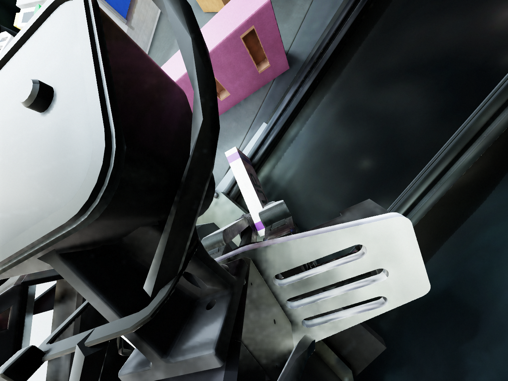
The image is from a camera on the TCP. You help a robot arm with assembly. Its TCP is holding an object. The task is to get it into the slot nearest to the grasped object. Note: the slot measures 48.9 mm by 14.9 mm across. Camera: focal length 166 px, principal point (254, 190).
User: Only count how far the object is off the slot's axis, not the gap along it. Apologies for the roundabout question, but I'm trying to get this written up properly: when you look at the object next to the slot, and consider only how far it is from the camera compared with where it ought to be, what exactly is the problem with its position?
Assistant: It's too far from the camera
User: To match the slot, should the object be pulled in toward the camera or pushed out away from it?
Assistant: Pulled in
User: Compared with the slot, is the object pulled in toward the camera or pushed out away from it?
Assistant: Pushed out
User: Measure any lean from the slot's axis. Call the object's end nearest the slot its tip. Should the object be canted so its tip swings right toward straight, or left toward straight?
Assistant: Right
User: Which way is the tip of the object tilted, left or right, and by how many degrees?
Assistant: Left, 5 degrees
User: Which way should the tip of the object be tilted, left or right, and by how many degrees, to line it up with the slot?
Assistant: Right, 5 degrees
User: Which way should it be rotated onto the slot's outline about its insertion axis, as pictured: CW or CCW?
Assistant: CCW
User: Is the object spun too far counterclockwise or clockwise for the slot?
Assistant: Clockwise
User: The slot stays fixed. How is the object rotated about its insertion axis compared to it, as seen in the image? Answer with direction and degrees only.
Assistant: clockwise 8 degrees
